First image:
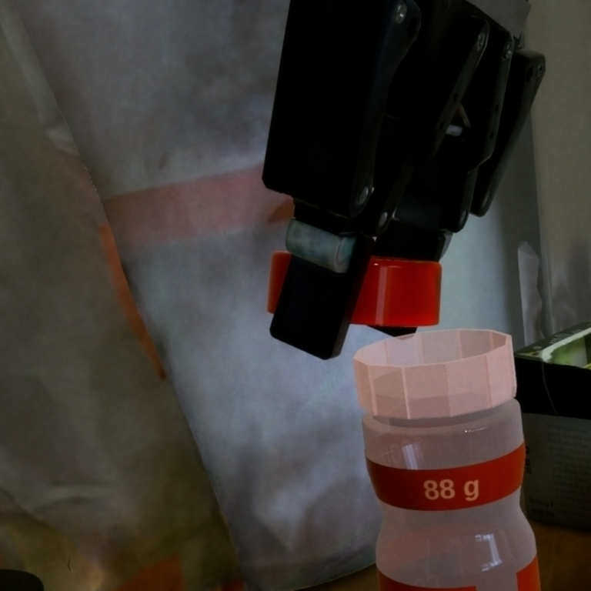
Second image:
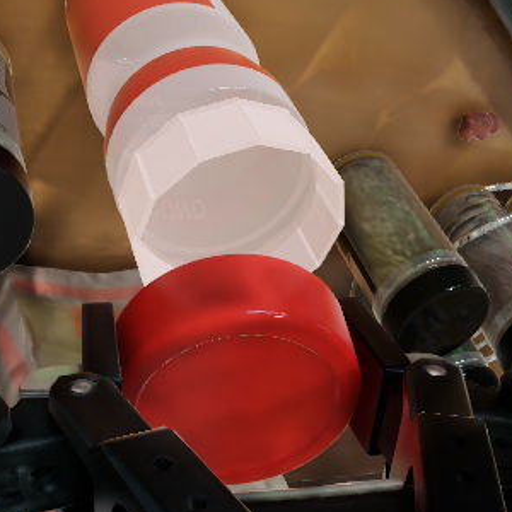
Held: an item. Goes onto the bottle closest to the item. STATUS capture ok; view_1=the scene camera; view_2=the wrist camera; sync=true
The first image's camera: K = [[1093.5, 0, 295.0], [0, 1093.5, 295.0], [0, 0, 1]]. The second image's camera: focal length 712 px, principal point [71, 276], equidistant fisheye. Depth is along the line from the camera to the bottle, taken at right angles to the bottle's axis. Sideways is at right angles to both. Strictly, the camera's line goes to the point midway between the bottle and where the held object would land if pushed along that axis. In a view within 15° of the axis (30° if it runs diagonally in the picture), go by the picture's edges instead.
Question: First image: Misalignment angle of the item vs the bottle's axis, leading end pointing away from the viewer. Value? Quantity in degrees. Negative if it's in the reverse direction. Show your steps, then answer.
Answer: If it were straight, the item would be seen about 80° from end-on
It's seen about 86° from end-on
Its tail end leans 86 - 80 = 6° away from the viewer, so its leading end points toward the viewer
Answer: -6

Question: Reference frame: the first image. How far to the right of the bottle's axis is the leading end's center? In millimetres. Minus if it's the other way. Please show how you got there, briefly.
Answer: Leading end at [352, 317], bottle at [431, 346]
Gap along the axis ≈ 9.5 mm
Pushed straight on, it lands at [356, 347]
Its miss has a component of 74.9 px to the left
Scale that way ≈ 3.24 px/mm
Offset = 74.9 / 3.24 = 23.1 mm
Answer: -23.1

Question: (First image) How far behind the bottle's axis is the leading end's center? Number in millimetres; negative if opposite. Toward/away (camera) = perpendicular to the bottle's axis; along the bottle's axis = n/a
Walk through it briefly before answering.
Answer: The first image: leading end at [352, 317], bottle at [431, 346]
The second image: leading end at [228, 349], bottle at [243, 234]
Let g be the gap along the axis, d the offset away from the first image's camera, and s the offset to the right in the first image
s ≈ -23.1 mm
In the first image it looks 11.9 mm out along the axis: 0.98 g + 0.21 d + 0.01 s = 11.9
In the second image it looks -13.9 mm across the axis (right is positive): -1.0 d + 0.04 s = -13.9
Solving: g = 9.6 mm, d = 13.0 mm
Answer: +13.0
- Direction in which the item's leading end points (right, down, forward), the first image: [-0.07, 1.00, 0.05]
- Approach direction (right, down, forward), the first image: [0.14, 0.98, 0.15]
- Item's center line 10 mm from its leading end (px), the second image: [233, 381]
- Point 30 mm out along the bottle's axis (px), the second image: [290, 340]
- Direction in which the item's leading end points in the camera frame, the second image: [0.05, -0.60, 0.80]
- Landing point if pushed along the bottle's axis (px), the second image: [217, 319]

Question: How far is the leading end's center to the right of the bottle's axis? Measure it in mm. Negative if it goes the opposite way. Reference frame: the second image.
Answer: -12.6

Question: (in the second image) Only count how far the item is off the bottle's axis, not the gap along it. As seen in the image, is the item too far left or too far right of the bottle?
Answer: Too far left
